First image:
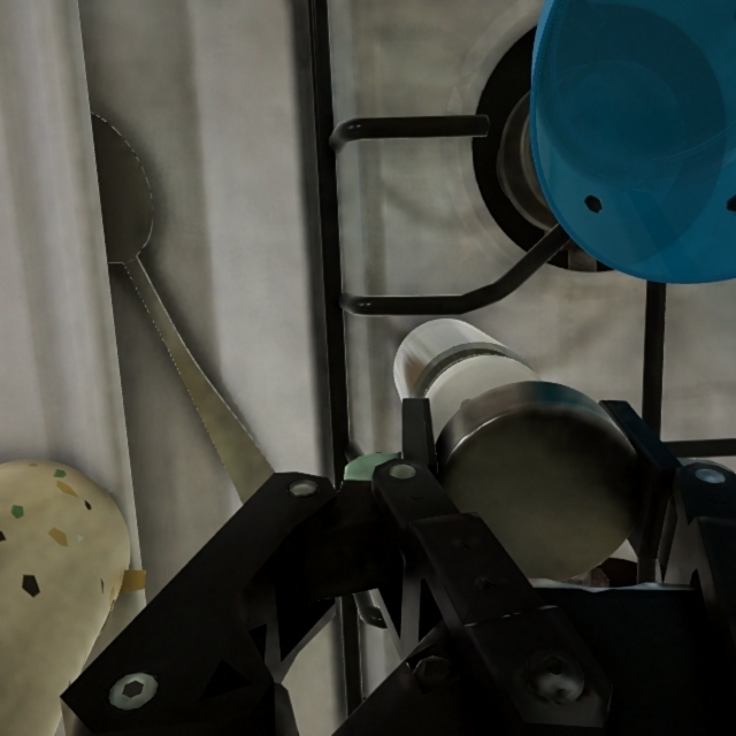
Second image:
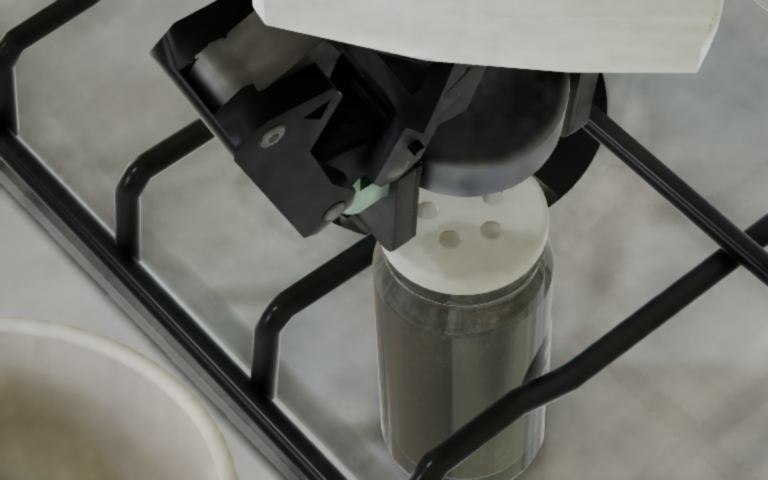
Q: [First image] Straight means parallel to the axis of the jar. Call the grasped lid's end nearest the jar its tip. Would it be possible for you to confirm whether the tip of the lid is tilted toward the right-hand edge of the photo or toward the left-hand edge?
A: It is tilted toward the right-hand edge.
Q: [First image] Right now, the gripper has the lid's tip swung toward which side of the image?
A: Right
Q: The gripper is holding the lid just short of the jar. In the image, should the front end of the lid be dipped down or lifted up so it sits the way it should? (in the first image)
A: down
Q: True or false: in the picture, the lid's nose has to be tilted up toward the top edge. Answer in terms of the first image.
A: False
